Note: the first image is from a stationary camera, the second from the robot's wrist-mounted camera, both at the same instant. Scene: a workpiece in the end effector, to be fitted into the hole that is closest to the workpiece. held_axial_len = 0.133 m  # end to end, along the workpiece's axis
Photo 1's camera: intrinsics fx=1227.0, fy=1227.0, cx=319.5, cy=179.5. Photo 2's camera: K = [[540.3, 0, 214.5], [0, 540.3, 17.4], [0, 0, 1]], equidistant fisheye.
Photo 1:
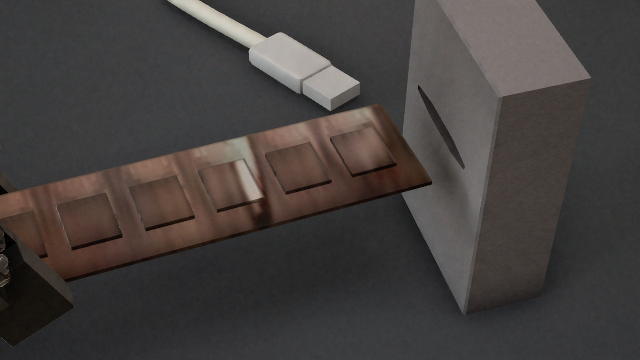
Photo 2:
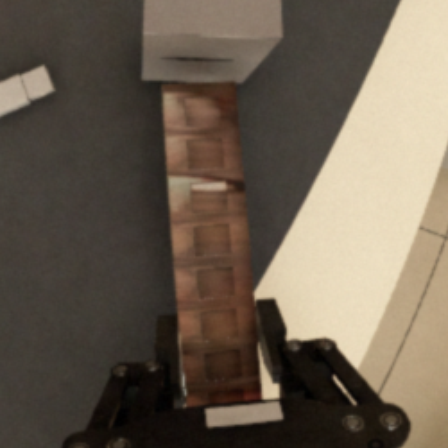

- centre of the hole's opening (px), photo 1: (440, 126)
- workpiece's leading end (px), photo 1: (405, 142)
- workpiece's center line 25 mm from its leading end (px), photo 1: (305, 168)
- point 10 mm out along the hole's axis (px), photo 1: (399, 134)
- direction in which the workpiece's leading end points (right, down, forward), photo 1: [0.92, -0.24, 0.30]
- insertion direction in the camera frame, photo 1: [0.95, -0.21, 0.23]
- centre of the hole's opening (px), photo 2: (198, 59)
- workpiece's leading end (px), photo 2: (198, 83)
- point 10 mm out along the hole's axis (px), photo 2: (198, 85)
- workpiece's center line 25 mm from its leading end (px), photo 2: (203, 149)
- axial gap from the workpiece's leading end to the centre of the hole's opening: 8.5 mm
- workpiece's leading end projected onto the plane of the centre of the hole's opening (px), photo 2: (198, 61)
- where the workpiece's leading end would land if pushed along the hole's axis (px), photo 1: (440, 135)
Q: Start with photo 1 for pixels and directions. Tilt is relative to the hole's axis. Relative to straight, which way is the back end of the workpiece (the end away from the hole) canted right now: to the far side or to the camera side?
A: Camera side
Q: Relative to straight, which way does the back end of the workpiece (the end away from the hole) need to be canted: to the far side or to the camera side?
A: Far side
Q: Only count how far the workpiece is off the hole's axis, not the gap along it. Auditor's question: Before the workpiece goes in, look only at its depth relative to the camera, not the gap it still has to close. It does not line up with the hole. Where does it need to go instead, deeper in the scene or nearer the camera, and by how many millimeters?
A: Nearer the camera, 1.6 mm
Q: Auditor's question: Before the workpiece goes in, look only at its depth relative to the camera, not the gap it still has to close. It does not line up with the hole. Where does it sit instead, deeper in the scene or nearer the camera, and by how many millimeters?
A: Deeper in the scene, 1.6 mm
